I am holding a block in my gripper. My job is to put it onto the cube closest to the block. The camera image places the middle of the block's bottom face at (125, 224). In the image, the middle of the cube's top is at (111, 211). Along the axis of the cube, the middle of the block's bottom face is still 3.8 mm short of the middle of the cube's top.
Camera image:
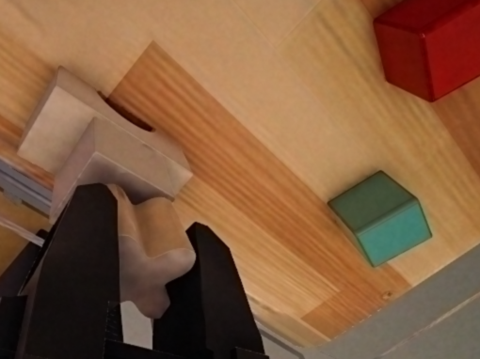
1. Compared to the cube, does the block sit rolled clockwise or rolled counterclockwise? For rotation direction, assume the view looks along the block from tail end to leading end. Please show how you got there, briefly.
Across its leading end, its midline runs from (89, 215) to (160, 232)
Matched to the cube, that would run from (93, 207) to (156, 239)
So it's rolled about 14° counterclockwise
=> Counterclockwise
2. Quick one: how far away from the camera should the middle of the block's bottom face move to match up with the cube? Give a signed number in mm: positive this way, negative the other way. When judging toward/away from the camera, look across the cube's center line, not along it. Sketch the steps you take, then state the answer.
Leading end at (125, 224), cube at (111, 211)
Gap along the axis ≈ 3.8 mm
Pushed straight on, it lands at (124, 217)
Its miss has a component of 7.7 px away from the camera
Scale that way ≈ 2.6 px/mm
Offset = 7.7 / 2.6 = 3.0 mm
=> -3.0
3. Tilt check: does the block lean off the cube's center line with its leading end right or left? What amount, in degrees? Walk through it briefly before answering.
Leading end at (125, 224)
20 mm back along its center line: (135, 262)
If it were straight, that would be at (131, 265)
The difference has a component of 3.9 px right
At about 3.65 px/mm, that's 3.9 / 3.65 = 1.1 mm
Its tail end leans asin(1.1 / 20) = 3° that way, so its leading end points left
=> Left, 3 degrees
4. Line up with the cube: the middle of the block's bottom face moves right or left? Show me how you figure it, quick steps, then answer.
Leading end at (125, 224), cube at (111, 211)
Gap along the axis ≈ 3.8 mm
Pushed straight on, it lands at (124, 217)
Its miss has a component of 12.3 px right
Scale that way ≈ 3.13 px/mm
Offset = 12.3 / 3.13 = 3.9 mm
=> Left
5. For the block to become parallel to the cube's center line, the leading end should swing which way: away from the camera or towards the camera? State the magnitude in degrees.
Towards, 3 degrees
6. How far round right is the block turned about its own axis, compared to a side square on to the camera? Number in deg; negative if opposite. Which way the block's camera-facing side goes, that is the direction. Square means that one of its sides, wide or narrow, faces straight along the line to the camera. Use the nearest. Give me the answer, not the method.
31
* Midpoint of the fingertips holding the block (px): (139, 226)
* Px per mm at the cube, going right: 3.2
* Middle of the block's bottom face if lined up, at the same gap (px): (112, 217)
